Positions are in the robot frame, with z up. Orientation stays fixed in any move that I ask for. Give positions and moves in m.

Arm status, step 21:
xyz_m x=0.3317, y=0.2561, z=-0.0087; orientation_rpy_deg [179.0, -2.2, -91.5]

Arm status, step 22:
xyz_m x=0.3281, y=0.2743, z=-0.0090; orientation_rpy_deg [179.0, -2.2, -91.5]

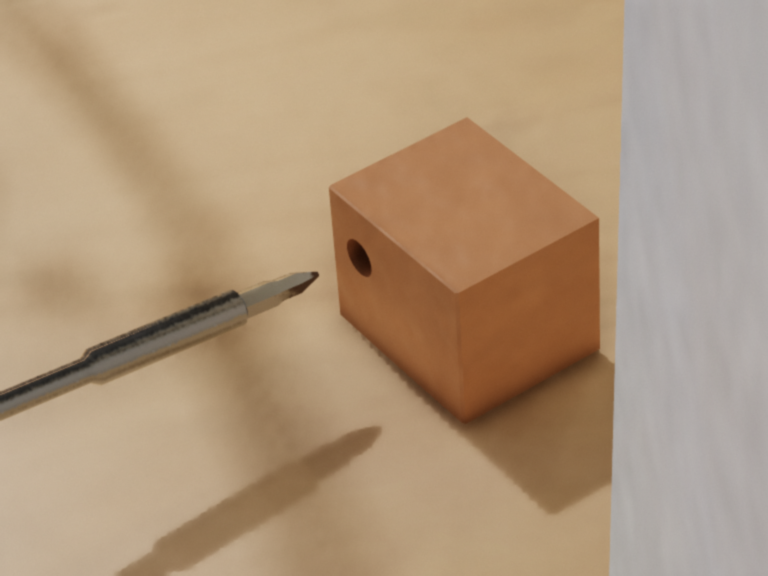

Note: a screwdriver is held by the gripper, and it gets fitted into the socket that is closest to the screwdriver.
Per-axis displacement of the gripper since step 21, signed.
x=-0.0036, y=0.0182, z=-0.0003
